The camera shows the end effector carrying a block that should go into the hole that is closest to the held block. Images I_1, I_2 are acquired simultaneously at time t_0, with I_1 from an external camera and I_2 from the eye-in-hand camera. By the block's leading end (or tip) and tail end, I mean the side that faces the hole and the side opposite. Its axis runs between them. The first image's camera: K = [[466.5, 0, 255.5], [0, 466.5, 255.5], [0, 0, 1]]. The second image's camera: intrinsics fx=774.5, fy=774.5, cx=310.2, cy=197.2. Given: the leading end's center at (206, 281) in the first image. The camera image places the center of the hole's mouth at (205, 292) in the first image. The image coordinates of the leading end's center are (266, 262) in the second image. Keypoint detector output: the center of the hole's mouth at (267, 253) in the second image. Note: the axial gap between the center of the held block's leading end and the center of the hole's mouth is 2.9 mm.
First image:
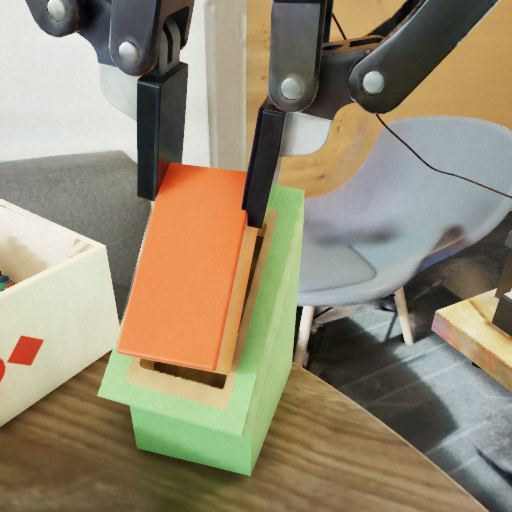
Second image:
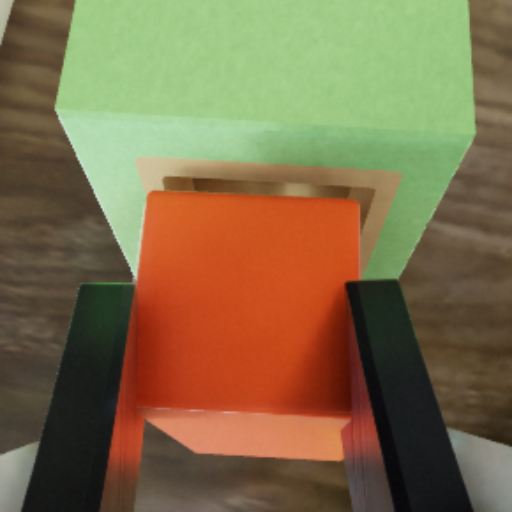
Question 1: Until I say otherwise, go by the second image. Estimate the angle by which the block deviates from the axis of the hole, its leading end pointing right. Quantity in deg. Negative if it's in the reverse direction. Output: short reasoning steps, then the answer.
Leading end at (266, 262)
20 mm back along its center line: (257, 381)
If it were straight, that would be at (259, 381)
The difference has a component of 2.4 px left
At about 6.24 px/mm, that's 2.4 / 6.24 = 0.4 mm
Its tail end leans asin(0.4 / 20) = 1° that way, so its leading end points right
So: 1
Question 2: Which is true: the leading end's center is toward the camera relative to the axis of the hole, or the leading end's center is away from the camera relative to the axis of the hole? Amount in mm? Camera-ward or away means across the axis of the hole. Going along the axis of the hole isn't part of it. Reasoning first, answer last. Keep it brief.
The second image: leading end at (266, 262), hole at (267, 253)
The first image: leading end at (206, 281), hole at (205, 292)
Let g be the gap along the axis, d the offset away from the second image's camera, and s the offset to the right in the second image
s ≈ 0.0 mm
In the second image it looks 1.6 mm out along the axis: 0.94 g + 0.33 d = 1.6
In the first image it looks 3.0 mm across the axis (right is positive): -0.84 d + 0.55 s = 3.0
Solving: g = 3.0 mm, d = -3.6 mm
So: Toward, 3.6 mm
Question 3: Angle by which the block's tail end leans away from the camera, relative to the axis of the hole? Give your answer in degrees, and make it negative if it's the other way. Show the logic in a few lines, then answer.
If it were straight, the block would be seen about 71° from end-on
It's seen about 72° from end-on
Its tail end leans 72 - 71 = 1° away from the camera, so its leading end points toward the camera
So: 1
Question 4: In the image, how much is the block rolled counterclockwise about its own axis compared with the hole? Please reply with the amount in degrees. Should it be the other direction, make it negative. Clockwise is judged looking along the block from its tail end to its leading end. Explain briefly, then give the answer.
Across its leading end, its midline runs from (181, 258) to (352, 267)
Matched to the hole, that would run from (180, 256) to (351, 268)
So it's rolled about 4° counterclockwise
So: 4
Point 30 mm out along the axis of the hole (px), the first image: (185, 270)
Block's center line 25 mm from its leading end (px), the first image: (188, 261)
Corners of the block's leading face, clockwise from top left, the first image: (185, 198), (262, 208), (230, 375), (146, 359)
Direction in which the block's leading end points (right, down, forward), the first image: [0.11, 0.29, 0.95]
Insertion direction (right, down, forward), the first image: [0.09, 0.29, 0.95]
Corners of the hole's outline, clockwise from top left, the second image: (160, 175), (376, 187), (337, 305), (193, 297)
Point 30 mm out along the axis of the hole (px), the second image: (256, 429)
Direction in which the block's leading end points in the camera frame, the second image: [0.05, -0.92, 0.40]
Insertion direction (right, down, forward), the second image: [0.03, -0.91, 0.40]
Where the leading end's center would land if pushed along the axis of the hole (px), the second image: (267, 246)
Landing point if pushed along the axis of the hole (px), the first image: (207, 283)
